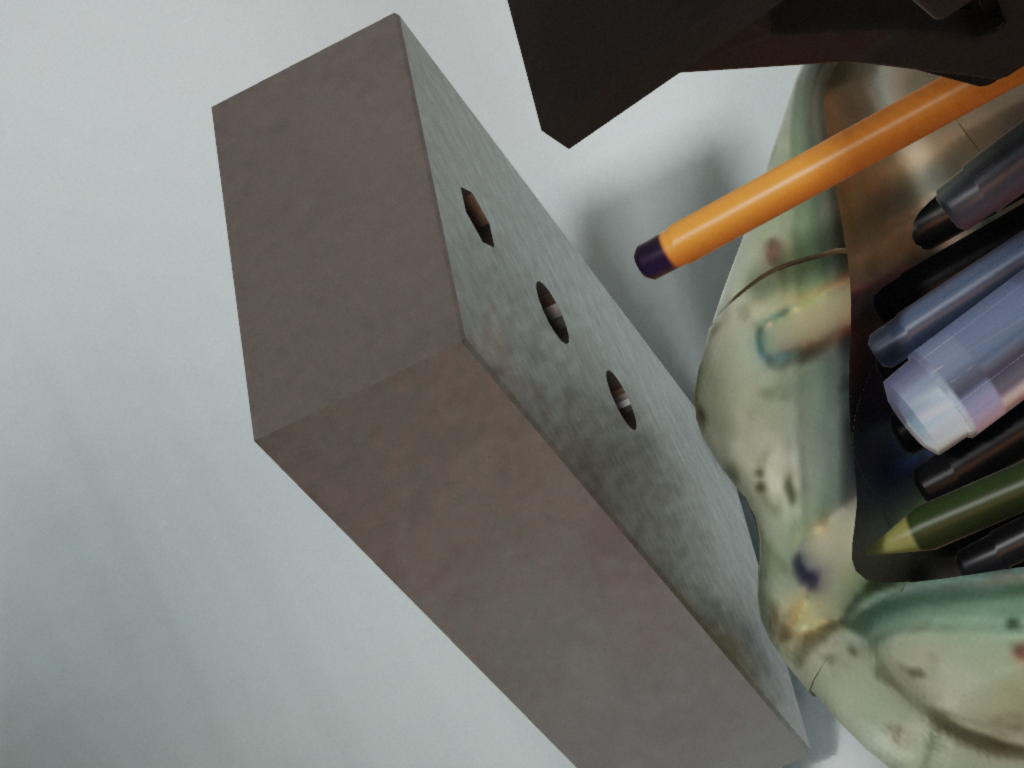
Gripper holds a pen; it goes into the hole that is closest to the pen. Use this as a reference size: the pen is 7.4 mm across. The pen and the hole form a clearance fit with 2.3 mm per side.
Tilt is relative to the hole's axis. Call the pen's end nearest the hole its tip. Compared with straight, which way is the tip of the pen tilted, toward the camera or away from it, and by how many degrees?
Away from the camera, 5.0°
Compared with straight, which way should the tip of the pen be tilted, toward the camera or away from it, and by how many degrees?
Toward the camera, 5.0°
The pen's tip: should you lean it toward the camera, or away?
toward
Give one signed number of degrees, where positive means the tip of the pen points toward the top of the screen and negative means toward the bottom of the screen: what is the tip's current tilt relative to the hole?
-3.0
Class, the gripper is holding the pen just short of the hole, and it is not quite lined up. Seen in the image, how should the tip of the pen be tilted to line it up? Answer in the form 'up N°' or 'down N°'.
up 3.0°
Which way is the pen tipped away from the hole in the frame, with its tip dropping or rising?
dropping
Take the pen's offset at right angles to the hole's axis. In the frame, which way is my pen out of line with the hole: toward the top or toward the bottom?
top
